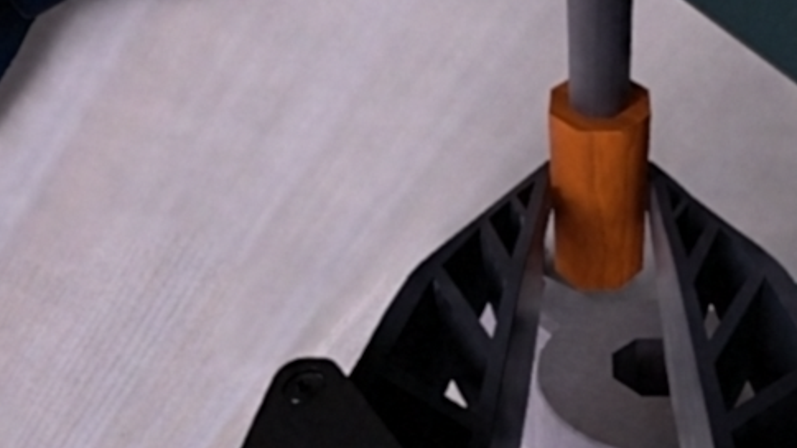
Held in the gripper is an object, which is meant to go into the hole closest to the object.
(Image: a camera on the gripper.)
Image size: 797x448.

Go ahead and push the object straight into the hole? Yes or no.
No. Tilt the object's rear end 20 degrees away from the viewer, pivoting on its leading end. Move the object 12.5 mm to the right and 4.1 mm away from the viewer. Then slide it straight in.

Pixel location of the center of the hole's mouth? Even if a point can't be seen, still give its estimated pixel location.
(657, 365)

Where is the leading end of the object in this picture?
(599, 256)

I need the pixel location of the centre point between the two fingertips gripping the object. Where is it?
(599, 169)

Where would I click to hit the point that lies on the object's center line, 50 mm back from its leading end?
(599, 43)

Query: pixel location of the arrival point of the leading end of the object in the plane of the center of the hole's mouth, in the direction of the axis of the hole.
(597, 375)

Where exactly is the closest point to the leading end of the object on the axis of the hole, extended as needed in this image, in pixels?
(662, 248)
